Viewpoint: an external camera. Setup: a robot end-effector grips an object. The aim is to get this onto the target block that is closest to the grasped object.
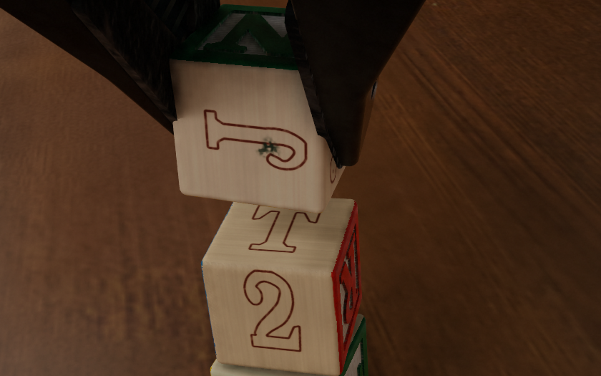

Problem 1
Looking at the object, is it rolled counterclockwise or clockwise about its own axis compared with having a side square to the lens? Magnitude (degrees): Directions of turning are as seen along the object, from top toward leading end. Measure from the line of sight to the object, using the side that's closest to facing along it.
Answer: Clockwise, 18 deg
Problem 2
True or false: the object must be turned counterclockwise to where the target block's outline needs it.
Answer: True
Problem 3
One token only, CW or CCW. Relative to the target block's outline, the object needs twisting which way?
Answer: CCW
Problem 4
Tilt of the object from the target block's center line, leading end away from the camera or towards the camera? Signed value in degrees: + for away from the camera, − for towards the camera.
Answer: 1
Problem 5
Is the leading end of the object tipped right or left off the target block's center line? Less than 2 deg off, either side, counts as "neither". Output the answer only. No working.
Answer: Left
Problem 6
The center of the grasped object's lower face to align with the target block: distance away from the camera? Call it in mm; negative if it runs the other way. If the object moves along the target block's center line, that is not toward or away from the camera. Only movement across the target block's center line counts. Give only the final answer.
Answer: 7
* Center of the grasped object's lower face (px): (271, 169)
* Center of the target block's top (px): (281, 227)
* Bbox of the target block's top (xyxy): [197, 190, 357, 271]
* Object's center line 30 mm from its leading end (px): (266, 33)
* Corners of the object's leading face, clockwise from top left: (228, 129), (358, 144), (324, 217), (177, 197)
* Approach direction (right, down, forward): [0.11, 0.85, 0.52]
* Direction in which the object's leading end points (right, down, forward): [0.05, 0.85, 0.53]
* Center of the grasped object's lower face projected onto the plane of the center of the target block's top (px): (279, 244)
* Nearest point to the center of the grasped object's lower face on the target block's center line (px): (273, 154)
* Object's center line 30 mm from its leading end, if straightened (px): (257, 33)
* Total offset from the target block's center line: 7 mm
